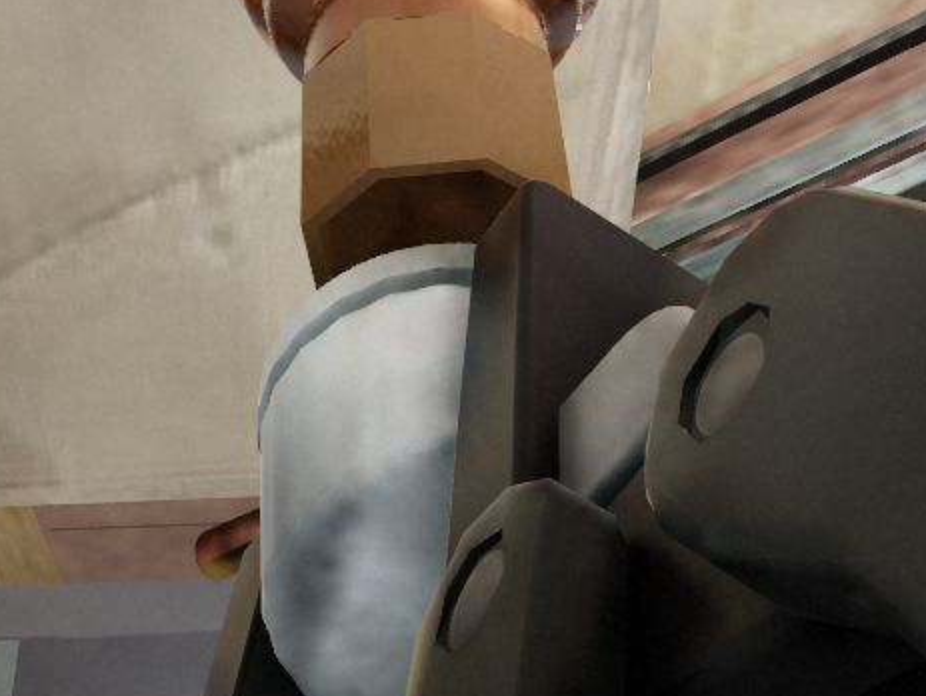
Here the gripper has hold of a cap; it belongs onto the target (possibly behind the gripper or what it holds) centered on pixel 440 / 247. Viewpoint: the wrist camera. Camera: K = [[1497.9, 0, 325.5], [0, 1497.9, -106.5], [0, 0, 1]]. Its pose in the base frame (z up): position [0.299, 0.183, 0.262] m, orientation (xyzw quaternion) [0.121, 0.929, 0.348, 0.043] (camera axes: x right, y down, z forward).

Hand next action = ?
Tilt the cap's rear end 20° away from the camera, pivoting on its leading end. Then slide it straight on.
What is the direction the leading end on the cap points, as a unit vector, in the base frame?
[0.09, 0.33, -0.94]
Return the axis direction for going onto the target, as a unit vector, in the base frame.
[0.00, 0.00, -1.00]
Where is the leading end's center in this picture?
[449, 403]
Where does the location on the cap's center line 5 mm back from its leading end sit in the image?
[455, 448]
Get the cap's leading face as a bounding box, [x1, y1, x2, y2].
[260, 241, 641, 550]
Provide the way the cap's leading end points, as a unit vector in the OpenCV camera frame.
[0.00, -0.36, 0.93]
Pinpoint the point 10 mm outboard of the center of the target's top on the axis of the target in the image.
[447, 352]
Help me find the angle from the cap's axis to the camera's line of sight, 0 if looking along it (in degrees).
40°
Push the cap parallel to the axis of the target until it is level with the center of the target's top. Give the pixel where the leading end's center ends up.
[438, 246]
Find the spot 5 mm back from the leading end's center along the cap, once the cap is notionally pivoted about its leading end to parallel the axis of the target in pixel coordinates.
[454, 464]
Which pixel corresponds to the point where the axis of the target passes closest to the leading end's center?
[451, 403]
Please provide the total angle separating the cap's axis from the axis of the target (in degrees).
20°
